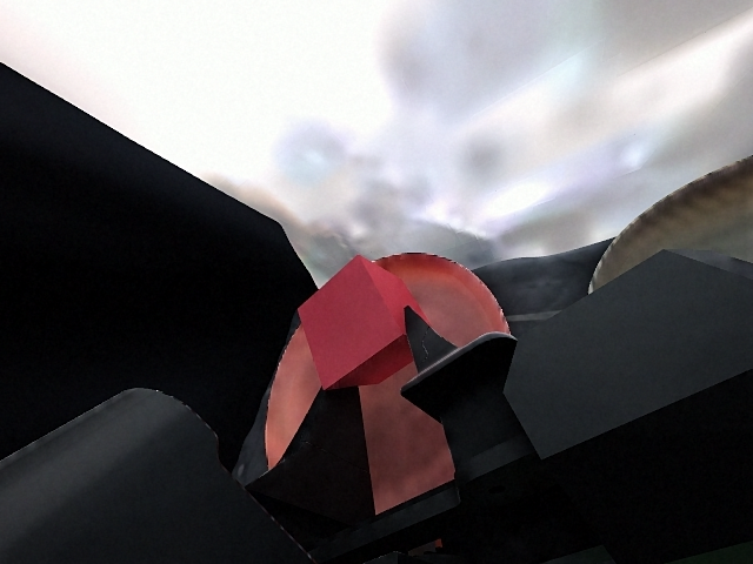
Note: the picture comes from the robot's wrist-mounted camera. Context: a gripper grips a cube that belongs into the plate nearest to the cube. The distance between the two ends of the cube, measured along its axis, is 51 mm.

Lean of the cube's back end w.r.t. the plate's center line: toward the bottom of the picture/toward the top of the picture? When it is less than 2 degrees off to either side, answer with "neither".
Down
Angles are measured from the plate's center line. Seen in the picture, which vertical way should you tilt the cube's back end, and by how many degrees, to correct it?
Up, 16°
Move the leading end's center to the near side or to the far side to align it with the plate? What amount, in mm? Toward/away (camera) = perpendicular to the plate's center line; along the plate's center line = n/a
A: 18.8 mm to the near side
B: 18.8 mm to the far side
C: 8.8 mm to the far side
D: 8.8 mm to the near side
B
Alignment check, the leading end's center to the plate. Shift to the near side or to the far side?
Far side
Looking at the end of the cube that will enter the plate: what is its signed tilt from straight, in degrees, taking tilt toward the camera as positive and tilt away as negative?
-14°
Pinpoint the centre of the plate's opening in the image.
(362, 357)
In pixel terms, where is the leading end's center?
(391, 329)
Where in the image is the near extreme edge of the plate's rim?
(487, 465)
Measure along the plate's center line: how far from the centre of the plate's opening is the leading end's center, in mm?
12.7 mm
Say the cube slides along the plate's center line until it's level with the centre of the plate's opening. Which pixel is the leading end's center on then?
(400, 337)
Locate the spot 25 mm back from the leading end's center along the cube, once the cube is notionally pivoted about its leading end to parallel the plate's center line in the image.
(369, 311)
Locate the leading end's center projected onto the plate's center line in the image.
(351, 351)
